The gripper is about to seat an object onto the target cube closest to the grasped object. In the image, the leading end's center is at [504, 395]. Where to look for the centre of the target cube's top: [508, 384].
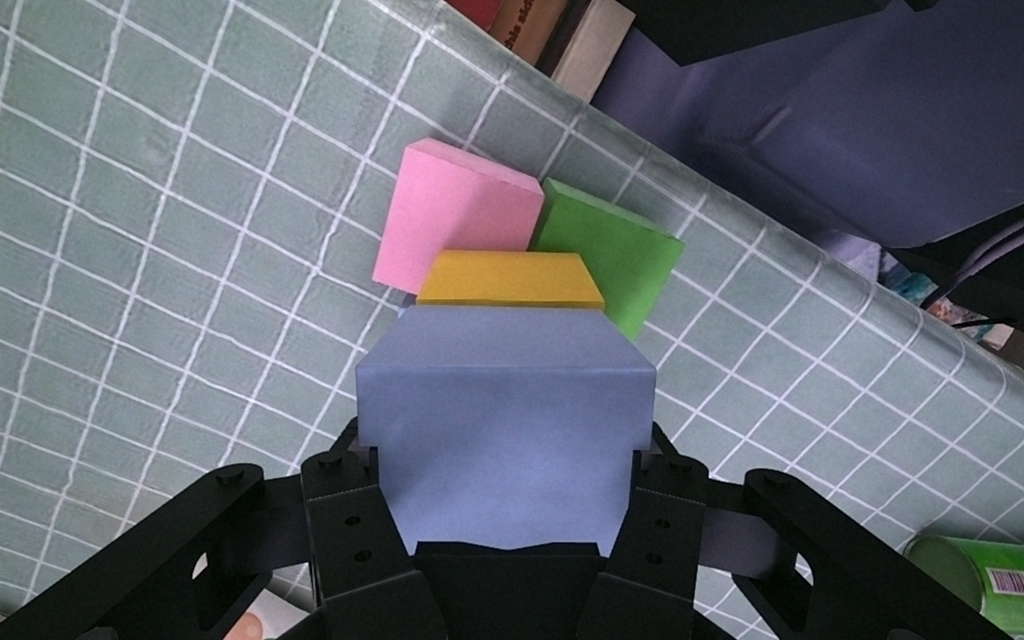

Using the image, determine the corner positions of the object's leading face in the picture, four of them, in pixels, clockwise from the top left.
[410, 303], [601, 308], [590, 479], [413, 477]
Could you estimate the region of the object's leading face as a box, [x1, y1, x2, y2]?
[410, 303, 601, 479]
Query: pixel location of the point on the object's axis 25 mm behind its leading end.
[504, 424]
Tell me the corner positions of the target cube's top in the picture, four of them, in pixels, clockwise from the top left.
[413, 298], [605, 301], [590, 458], [423, 457]
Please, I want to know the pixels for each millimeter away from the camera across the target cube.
2.2
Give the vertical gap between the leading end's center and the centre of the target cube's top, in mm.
8.4
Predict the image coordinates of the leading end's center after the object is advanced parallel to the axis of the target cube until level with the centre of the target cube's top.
[504, 384]
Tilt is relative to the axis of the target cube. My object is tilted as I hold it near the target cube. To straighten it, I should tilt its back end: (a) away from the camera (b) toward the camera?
a
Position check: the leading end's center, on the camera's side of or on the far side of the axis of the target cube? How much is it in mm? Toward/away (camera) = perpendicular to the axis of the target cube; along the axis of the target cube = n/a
0.1 mm to the far side
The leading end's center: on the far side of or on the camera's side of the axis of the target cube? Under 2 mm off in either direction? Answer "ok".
ok
